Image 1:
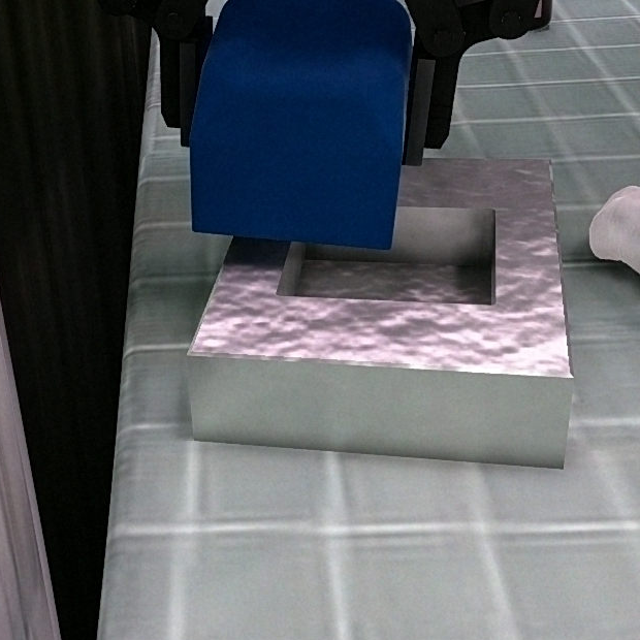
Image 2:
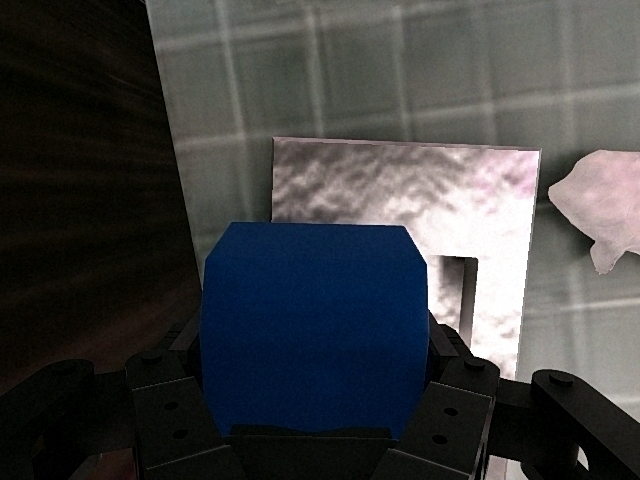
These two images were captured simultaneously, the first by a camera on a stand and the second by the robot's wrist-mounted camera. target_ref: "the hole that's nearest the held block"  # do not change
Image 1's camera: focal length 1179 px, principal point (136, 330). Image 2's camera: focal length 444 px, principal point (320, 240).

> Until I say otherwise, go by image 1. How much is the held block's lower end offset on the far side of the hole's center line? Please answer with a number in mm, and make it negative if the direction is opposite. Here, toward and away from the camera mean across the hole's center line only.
17.1
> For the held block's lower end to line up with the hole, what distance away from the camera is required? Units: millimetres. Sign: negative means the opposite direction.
-17.1
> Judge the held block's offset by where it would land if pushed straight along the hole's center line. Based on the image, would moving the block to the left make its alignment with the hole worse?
Yes
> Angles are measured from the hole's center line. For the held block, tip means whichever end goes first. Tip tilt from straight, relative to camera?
12.1° away from the camera.
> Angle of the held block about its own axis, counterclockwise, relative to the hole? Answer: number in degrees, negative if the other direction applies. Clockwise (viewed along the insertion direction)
1.0
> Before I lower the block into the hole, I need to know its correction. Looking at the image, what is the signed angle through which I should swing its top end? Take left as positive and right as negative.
3.8°
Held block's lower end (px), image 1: (301, 181)
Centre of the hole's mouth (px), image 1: (390, 250)
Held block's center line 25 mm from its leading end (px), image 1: (304, 118)
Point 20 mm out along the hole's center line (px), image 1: (391, 194)
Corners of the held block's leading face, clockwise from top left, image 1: (223, 122), (402, 135), (391, 250), (191, 231)
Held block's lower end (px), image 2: (316, 303)
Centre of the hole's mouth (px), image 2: (391, 330)
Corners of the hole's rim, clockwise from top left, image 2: (316, 247), (479, 257), (464, 411), (309, 397)
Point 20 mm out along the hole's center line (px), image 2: (395, 347)
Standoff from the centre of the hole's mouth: 17.4 mm
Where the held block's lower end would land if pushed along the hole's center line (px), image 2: (320, 292)
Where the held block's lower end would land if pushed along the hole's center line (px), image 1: (302, 228)
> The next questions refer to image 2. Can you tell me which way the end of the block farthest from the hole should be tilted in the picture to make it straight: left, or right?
Left
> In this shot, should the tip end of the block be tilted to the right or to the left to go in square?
It should be tilted to the right.
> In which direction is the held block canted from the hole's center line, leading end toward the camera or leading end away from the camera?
Toward
